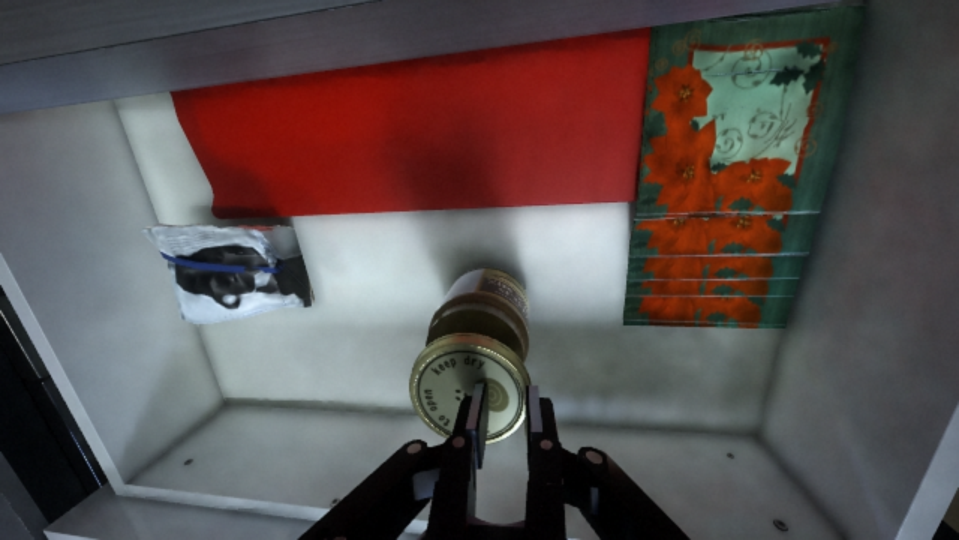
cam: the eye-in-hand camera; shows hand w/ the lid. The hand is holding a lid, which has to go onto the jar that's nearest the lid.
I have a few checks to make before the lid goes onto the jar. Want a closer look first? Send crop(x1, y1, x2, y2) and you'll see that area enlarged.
crop(340, 250, 560, 470)
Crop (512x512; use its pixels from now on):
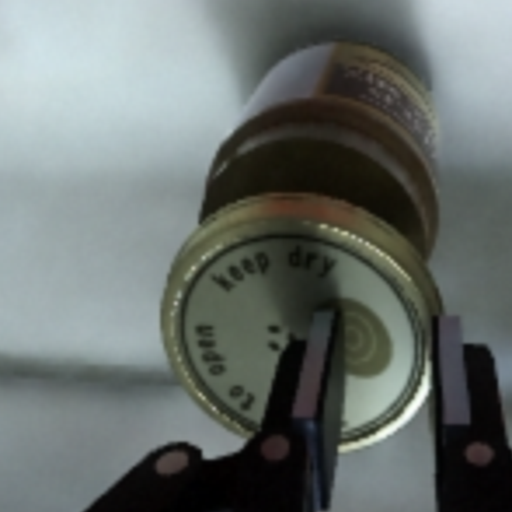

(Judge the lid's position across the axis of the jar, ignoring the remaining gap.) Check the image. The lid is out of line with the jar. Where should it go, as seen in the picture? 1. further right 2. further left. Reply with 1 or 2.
2

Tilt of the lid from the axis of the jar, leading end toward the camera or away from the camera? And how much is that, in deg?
away, 1°

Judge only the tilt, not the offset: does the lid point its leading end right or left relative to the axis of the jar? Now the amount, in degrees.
0°

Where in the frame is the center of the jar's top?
[310, 244]

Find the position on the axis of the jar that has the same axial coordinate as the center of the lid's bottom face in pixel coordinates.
[295, 294]

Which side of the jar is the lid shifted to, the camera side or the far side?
The far side, 6.8 mm.

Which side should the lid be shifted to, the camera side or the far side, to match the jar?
The camera side, 6.8 mm.

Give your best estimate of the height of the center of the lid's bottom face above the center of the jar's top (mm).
22.8 mm

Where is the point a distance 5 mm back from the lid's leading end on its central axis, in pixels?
[299, 332]

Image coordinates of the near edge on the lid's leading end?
[337, 198]

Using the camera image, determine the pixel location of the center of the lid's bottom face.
[302, 319]

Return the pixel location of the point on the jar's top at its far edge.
[284, 336]

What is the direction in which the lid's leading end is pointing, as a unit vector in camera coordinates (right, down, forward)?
[0.14, -0.29, 0.95]

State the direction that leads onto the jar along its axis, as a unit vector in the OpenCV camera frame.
[0.15, -0.30, 0.94]

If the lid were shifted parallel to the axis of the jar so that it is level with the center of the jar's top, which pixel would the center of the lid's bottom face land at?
[316, 267]

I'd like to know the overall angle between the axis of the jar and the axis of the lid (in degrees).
1°
